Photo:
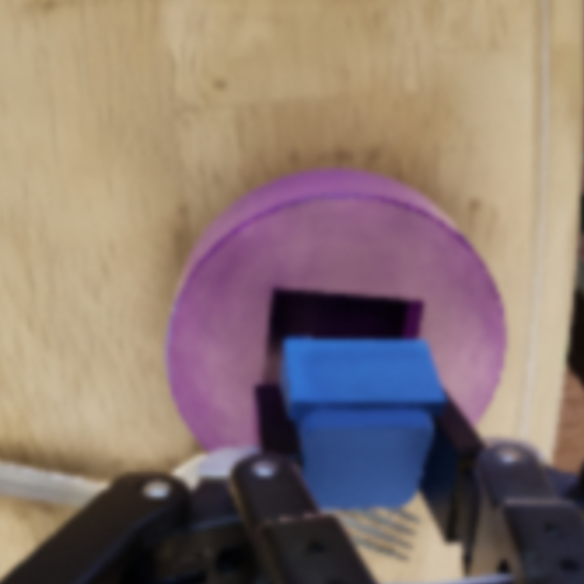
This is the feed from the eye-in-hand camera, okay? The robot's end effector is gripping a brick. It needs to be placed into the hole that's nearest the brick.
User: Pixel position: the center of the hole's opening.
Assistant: (339, 363)

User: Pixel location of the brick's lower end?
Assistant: (347, 391)

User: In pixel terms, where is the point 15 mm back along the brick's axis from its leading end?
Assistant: (356, 440)

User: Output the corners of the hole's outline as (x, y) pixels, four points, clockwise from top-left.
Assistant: (272, 288), (425, 299), (399, 429), (259, 421)

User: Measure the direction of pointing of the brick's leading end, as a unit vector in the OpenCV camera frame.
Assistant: [-0.04, -0.61, 0.79]

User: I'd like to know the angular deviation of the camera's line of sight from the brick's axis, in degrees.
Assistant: 45.4 degrees

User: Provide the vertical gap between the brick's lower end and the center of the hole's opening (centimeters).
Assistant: 0.99 cm

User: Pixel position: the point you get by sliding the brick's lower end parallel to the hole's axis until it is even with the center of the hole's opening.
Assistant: (342, 371)

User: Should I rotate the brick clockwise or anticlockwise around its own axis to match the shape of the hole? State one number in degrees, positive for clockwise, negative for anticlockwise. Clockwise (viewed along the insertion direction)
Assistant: 1.9

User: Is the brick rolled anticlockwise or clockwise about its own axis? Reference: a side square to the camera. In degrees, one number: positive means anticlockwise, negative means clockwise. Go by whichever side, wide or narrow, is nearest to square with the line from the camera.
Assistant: -15.9

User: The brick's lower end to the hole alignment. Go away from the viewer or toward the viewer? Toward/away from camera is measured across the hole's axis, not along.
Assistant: Toward

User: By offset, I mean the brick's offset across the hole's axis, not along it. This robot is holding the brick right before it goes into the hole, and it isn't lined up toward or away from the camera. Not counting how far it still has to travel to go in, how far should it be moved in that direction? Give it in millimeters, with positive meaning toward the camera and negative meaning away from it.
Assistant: +2.3 mm

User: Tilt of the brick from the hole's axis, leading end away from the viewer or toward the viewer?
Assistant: Toward

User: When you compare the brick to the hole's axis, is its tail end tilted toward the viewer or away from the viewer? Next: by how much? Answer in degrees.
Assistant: Away, 13.8 degrees
